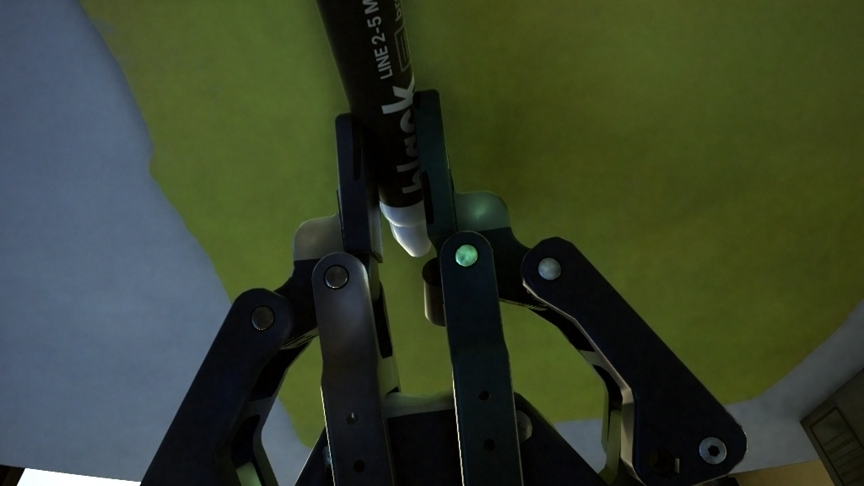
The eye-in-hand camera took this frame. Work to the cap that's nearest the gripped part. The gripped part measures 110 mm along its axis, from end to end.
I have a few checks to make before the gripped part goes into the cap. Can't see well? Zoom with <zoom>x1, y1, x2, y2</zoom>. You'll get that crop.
<zoom>330, 120, 560, 350</zoom>
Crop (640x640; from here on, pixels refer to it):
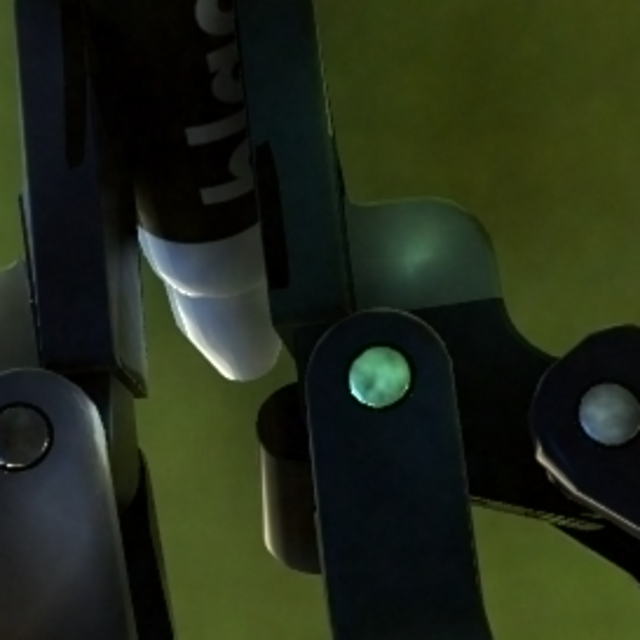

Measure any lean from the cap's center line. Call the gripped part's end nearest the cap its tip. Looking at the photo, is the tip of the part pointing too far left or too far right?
It's pointing too far right.

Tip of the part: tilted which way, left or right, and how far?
2° to the right

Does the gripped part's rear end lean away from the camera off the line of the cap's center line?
no

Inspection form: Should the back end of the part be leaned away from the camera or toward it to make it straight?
The back end should be leaned 3° away from the camera.

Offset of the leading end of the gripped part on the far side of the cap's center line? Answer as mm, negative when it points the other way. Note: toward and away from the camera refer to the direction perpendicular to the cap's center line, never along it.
-3

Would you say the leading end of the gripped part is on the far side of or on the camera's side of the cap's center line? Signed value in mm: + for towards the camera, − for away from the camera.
+3

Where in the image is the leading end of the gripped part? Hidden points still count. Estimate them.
(246, 356)

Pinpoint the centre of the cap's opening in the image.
(310, 420)

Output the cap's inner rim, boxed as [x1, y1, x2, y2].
[257, 380, 363, 462]

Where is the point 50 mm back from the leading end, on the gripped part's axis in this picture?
(166, 24)

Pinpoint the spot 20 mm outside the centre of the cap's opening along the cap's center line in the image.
(296, 317)

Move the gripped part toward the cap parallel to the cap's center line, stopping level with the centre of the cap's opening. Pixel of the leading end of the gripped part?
(262, 446)

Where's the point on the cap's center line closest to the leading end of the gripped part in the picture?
(297, 329)
